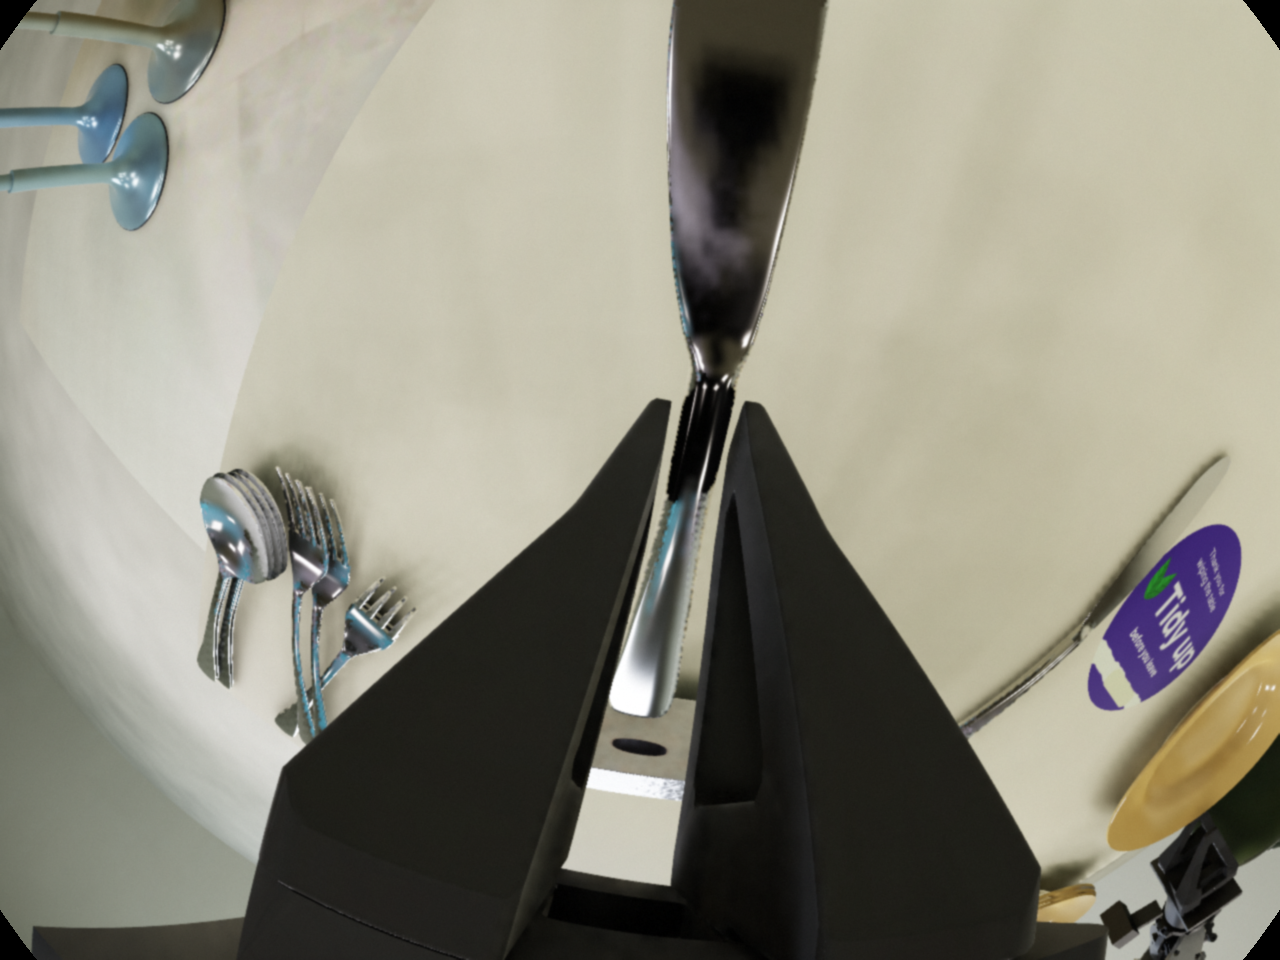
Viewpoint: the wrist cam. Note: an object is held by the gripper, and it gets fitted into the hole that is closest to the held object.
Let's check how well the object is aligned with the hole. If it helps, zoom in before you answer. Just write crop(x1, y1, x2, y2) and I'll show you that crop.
crop(490, 570, 720, 800)
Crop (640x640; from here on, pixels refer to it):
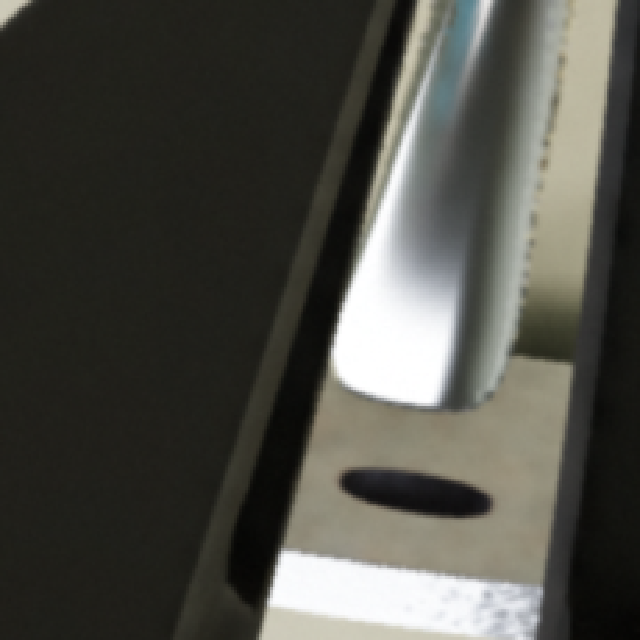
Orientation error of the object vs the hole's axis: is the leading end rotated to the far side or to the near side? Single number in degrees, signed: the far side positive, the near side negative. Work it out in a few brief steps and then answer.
If it were straight, the object would be seen about 26° from end-on
It's seen about 27° from end-on
Its tail end leans 27 - 26 = 1° to the far side, so its leading end points to the near side
Final answer: -1
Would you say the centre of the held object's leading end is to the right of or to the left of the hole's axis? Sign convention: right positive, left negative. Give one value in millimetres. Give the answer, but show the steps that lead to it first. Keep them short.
Leading end at [406, 402], hole at [416, 493]
Gap along the axis ≈ 32.1 mm
Pushed straight in, it lands at [379, 505]
Its miss has a component of 31.4 px left
Scale that way ≈ 7.84 px/mm
Offset = 31.4 / 7.84 = 4.0 mm
Final answer: -4.0
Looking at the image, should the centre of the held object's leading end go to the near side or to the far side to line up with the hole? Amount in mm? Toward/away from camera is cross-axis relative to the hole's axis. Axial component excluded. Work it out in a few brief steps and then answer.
Leading end at [406, 402], hole at [416, 493]
Gap along the axis ≈ 32.1 mm
Pushed straight in, it lands at [379, 505]
Its miss has a component of 21.4 px to the near side
Scale that way ≈ 6.98 px/mm
Offset = 21.4 / 6.98 = 3.1 mm
Final answer: 3.1 mm to the far side
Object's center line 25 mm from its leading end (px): [433, 291]
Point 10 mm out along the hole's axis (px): [424, 463]
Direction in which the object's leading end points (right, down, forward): [-0.11, 0.78, 0.62]
